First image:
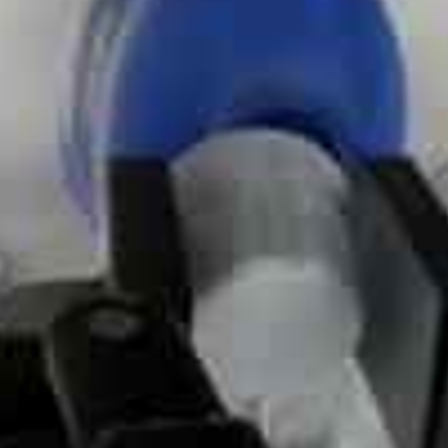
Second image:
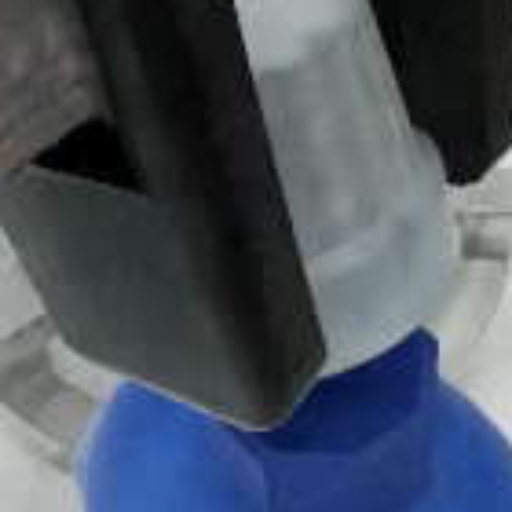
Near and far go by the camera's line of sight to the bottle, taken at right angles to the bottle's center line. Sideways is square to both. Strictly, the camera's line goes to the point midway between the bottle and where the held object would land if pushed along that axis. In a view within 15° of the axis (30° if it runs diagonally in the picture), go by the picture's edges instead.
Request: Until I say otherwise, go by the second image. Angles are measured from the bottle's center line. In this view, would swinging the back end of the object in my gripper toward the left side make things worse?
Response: Yes

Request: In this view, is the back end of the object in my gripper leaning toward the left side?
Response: Yes

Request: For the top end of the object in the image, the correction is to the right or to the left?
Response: right

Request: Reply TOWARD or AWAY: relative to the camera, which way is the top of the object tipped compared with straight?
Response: AWAY

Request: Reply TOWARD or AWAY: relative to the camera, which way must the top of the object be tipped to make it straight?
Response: TOWARD

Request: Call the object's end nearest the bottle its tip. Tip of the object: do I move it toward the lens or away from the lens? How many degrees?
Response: Away from the lens, 9°

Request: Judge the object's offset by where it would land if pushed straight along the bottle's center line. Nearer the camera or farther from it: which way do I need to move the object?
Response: Nearer the camera.

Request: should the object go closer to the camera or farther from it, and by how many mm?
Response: closer to the camera, 7 mm

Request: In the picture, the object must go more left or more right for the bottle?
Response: More right
